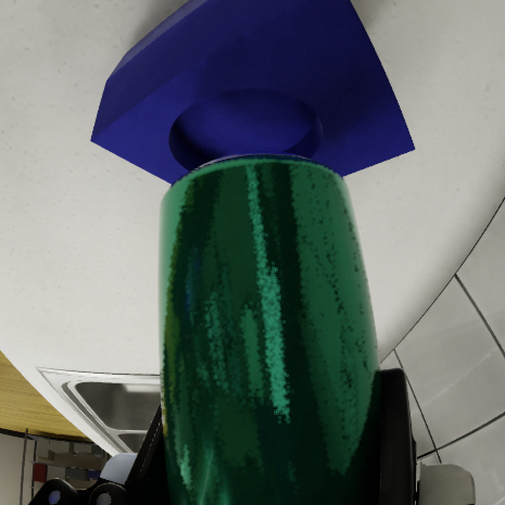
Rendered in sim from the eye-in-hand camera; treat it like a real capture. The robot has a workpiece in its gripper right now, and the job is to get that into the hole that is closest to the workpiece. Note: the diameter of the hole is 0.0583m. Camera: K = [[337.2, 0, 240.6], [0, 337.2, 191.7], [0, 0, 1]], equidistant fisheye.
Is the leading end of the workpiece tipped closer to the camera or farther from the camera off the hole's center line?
closer
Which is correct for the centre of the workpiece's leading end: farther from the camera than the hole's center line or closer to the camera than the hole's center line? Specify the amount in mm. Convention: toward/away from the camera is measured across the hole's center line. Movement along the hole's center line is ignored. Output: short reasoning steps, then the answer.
Leading end at (253, 191), hole at (246, 144)
Gap along the axis ≈ 26.4 mm
Pushed straight in, it lands at (248, 126)
Its miss has a component of 17.9 px closer to the camera
Scale that way ≈ 1.69 px/mm
Offset = 17.9 / 1.69 = 10.6 mm
Final answer: 10.6 mm closer
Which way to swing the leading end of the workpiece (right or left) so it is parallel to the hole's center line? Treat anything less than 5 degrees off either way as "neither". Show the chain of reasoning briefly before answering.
Leading end at (253, 191)
50 mm back along its center line: (268, 359)
If it were straight, that would be at (266, 359)
The difference has a component of 2.6 px right
At about 3.79 px/mm, that's 2.6 / 3.79 = 0.7 mm
Its back end leans asin(0.7 / 50) = 1° that way, so its leading end points left
Final answer: neither
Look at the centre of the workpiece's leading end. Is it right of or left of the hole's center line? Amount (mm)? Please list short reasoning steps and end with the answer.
Leading end at (253, 191), hole at (246, 144)
Gap along the axis ≈ 26.4 mm
Pushed straight in, it lands at (248, 126)
Its miss has a component of 3.4 px right
Scale that way ≈ 2.74 px/mm
Offset = 3.4 / 2.74 = 1.2 mm
Final answer: 1.2 mm right
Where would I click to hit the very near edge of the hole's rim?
(241, 88)
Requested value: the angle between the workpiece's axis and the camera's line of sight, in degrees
63
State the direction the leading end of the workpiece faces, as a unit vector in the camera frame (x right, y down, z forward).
[-0.07, -0.89, 0.45]
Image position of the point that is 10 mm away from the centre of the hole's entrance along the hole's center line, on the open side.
(247, 166)
